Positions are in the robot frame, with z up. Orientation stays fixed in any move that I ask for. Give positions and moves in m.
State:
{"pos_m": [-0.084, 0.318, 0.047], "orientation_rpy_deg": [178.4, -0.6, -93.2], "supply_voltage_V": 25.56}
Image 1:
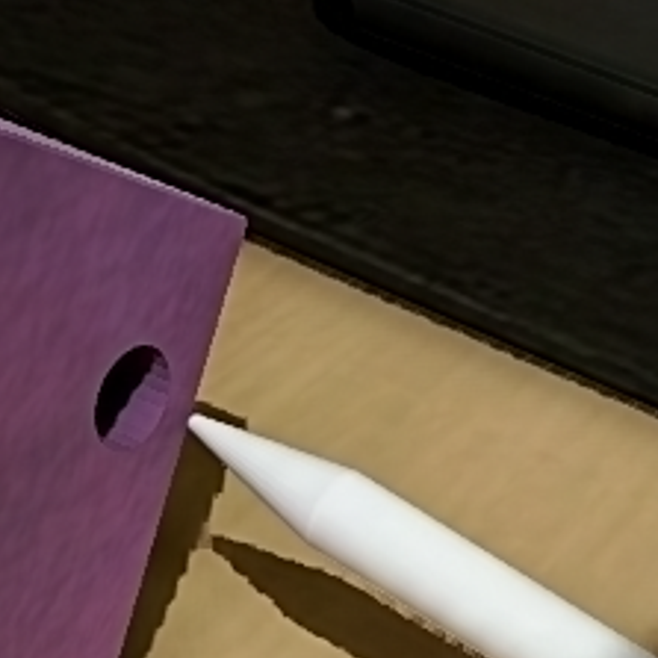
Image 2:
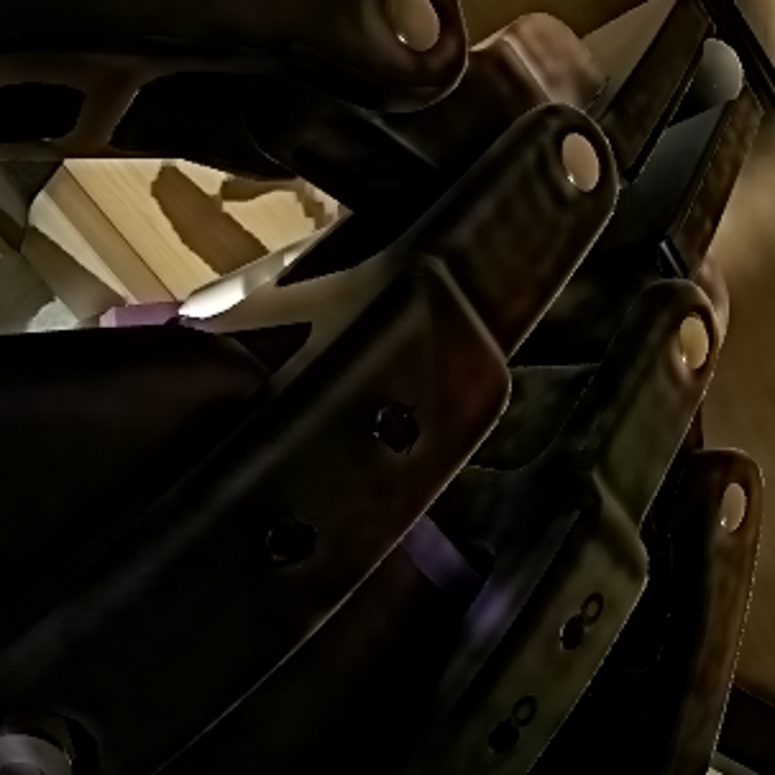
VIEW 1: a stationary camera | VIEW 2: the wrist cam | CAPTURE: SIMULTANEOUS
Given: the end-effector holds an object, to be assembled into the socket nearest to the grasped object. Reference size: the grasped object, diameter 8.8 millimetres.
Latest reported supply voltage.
25.56 V
